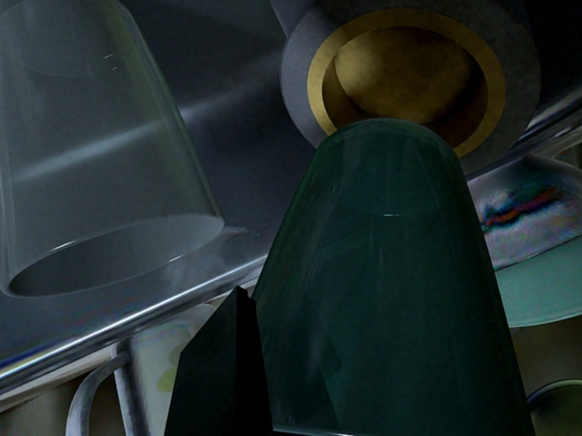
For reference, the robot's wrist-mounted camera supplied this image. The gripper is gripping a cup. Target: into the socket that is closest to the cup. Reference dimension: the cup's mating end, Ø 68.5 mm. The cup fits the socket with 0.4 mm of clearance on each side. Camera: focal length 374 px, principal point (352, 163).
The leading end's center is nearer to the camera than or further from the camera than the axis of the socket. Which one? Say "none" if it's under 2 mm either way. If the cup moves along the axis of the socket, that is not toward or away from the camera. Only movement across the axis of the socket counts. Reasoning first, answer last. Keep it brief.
Leading end at (385, 164), socket at (401, 103)
Gap along the axis ≈ 20.1 mm
Pushed straight in, it lands at (391, 132)
Its miss has a component of 29.8 px further from the camera
Scale that way ≈ 1.73 px/mm
Offset = 29.8 / 1.73 = 17.2 mm
So: further
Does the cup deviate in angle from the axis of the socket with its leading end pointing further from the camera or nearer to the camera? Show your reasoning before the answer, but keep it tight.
If it were straight, the cup would be seen about 48° from end-on
It's seen about 52° from end-on
Its rear end leans 52 - 48 = 4° further from the camera, so its leading end points nearer to the camera
So: nearer
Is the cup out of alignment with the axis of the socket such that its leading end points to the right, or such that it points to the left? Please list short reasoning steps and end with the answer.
Leading end at (385, 164)
50 mm back along its center line: (377, 278)
If it were straight, that would be at (367, 273)
The difference has a component of 10.9 px to the right
At about 2.97 px/mm, that's 10.9 / 2.97 = 3.7 mm
Its rear end leans asin(3.7 / 50) = 4° that way, so its leading end points to the left
So: left
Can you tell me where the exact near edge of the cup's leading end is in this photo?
(393, 116)
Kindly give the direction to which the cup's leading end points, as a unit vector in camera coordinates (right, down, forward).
[0.11, -0.78, 0.61]
